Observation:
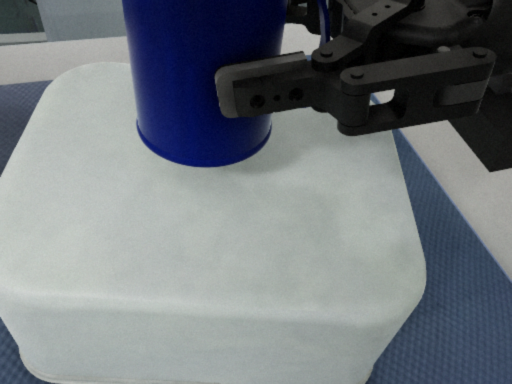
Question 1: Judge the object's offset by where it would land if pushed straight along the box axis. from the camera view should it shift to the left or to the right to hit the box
to the right

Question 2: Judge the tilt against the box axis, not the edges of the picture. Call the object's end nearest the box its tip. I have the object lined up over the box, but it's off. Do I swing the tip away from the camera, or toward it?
Away from the camera.

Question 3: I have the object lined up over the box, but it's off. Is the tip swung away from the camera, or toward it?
Toward the camera.
